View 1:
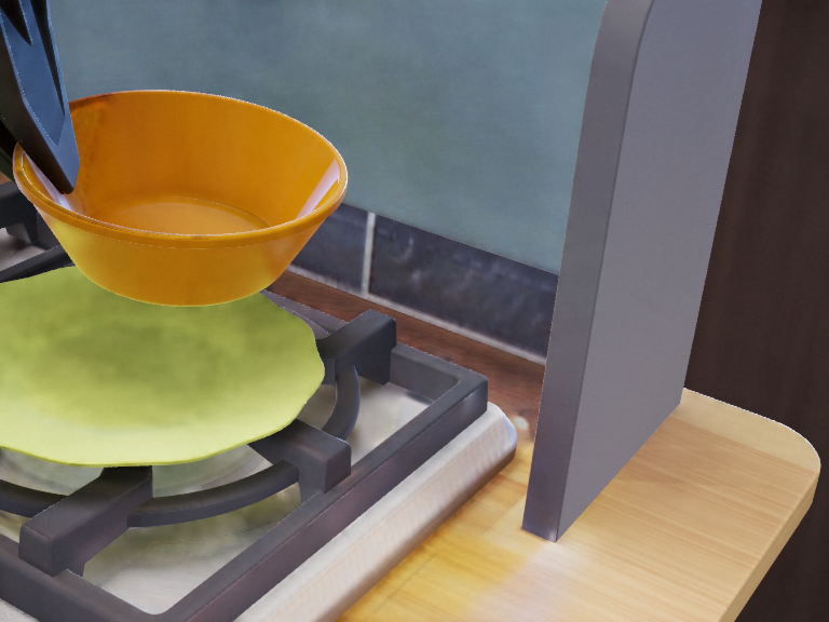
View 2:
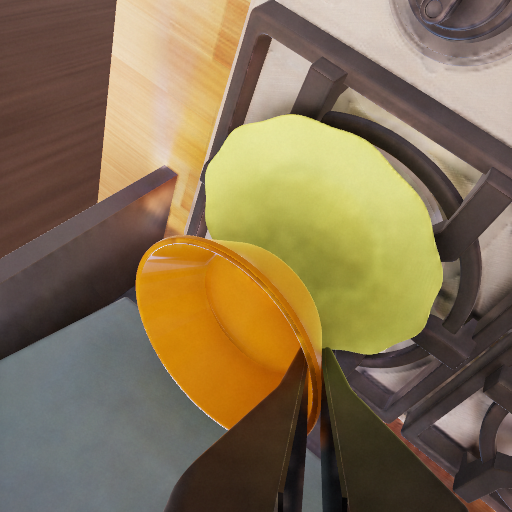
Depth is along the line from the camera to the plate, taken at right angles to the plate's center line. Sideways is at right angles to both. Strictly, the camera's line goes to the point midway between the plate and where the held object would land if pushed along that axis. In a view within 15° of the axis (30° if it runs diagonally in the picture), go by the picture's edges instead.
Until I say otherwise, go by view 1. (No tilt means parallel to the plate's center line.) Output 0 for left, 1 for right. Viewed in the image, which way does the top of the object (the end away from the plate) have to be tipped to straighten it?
0
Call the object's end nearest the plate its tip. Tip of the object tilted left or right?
Left
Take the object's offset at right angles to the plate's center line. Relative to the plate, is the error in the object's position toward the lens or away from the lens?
Away from the lens
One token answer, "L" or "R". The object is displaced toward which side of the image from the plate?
R
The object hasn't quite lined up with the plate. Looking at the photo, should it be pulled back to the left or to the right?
It should be pulled back to the left.
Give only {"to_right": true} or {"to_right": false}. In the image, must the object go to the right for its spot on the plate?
{"to_right": false}
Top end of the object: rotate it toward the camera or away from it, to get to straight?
Away
